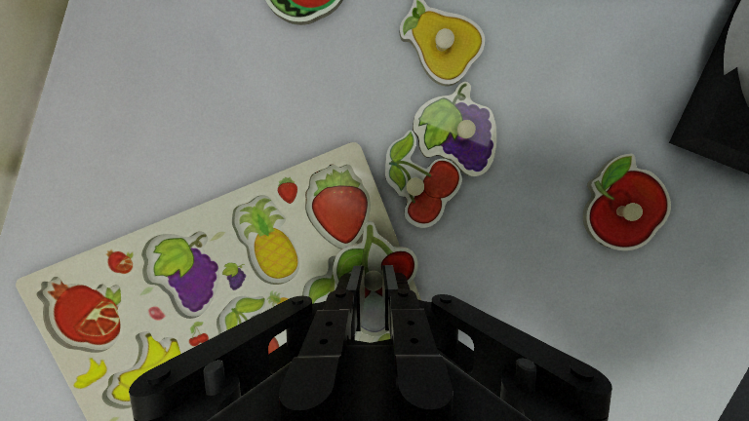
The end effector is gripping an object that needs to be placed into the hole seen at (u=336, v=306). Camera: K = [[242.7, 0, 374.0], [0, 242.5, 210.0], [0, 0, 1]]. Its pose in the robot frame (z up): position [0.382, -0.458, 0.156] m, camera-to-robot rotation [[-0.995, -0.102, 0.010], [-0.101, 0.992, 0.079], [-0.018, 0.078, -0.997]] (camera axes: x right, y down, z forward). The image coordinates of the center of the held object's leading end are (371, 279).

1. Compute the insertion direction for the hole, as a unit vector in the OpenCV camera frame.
[0.02, -0.08, 1.00]
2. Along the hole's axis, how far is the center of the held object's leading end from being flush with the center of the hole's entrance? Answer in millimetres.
22 mm
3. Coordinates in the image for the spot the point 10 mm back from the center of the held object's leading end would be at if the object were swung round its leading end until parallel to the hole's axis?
(371, 284)
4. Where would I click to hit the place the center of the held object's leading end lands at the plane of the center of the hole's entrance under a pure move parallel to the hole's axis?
(372, 268)
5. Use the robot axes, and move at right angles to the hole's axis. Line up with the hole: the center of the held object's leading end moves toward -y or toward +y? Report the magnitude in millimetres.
33 mm +y
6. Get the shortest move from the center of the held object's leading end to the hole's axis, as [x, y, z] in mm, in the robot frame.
[24.7, 32.8, 0.0]
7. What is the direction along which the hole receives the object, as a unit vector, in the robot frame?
[0.00, 0.00, -1.00]
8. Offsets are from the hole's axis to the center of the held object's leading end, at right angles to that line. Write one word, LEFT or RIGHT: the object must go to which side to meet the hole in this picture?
LEFT
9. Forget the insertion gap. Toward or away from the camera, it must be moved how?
Away from the camera
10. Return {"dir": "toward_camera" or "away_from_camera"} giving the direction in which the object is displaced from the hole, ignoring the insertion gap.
{"dir": "toward_camera"}
